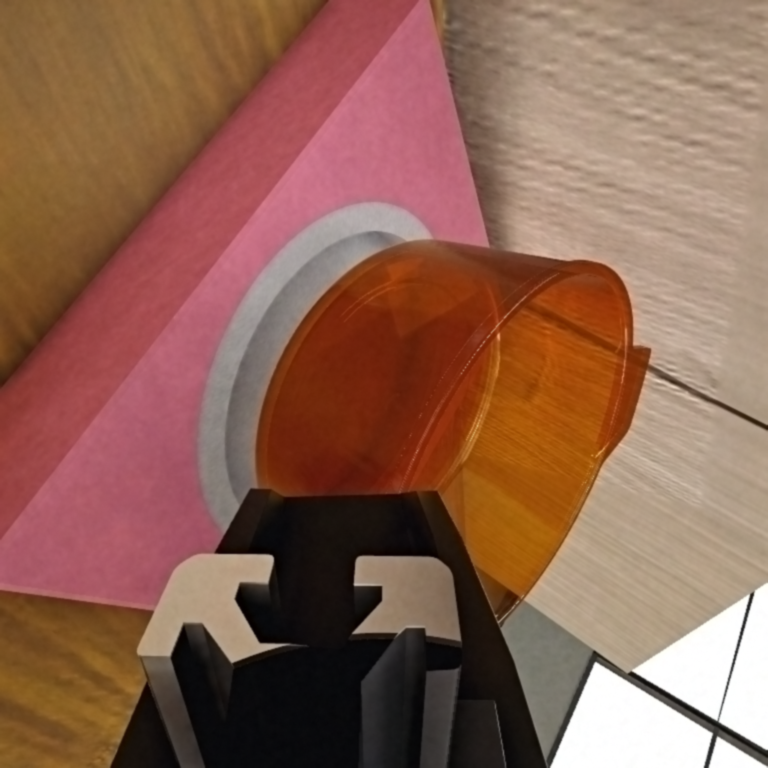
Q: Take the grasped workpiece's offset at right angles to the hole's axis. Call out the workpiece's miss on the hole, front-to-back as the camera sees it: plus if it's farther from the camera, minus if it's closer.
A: -6.7 mm

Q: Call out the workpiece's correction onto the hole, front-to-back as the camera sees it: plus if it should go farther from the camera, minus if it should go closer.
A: +6.7 mm

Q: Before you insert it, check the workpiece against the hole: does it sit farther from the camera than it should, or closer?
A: Closer

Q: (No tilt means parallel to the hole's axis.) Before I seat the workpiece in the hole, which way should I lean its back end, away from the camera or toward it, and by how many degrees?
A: Away from the camera, by 8 degrees.

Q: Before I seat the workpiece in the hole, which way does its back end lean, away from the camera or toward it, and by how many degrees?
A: Toward the camera, by 8 degrees.

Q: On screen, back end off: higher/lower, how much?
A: Lower, 3°

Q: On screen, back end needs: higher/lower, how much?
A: Higher, 3°

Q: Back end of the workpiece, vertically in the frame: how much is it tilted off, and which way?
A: 3°, down
